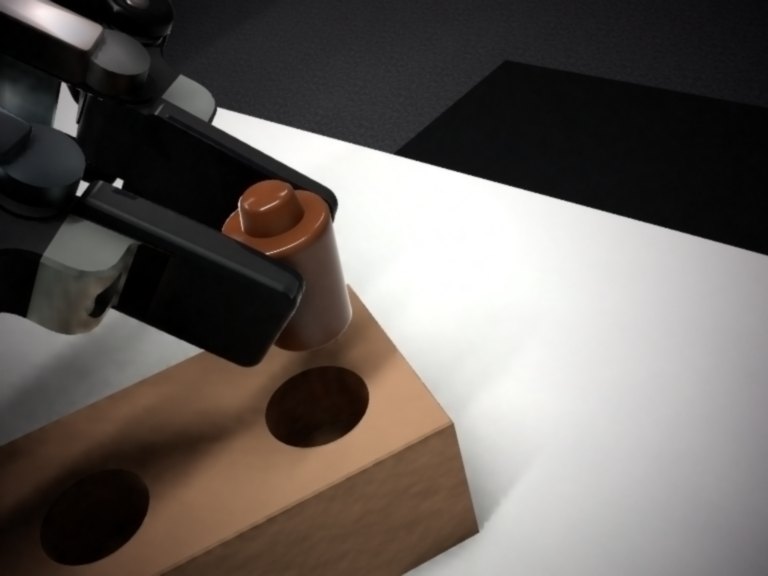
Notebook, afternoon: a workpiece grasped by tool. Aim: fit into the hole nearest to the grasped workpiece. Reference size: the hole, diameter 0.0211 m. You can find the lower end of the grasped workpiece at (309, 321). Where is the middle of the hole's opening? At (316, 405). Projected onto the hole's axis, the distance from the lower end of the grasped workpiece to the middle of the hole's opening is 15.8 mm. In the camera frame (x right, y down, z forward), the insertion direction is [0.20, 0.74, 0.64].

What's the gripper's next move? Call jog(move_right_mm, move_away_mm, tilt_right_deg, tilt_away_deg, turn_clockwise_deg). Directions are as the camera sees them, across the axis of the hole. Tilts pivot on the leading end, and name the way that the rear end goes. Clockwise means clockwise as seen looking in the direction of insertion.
jog(-4.2, -6.0, 0, -1, 0)
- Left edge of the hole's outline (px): (266, 424)
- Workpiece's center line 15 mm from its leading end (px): (288, 260)
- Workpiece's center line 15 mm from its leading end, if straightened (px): (288, 262)
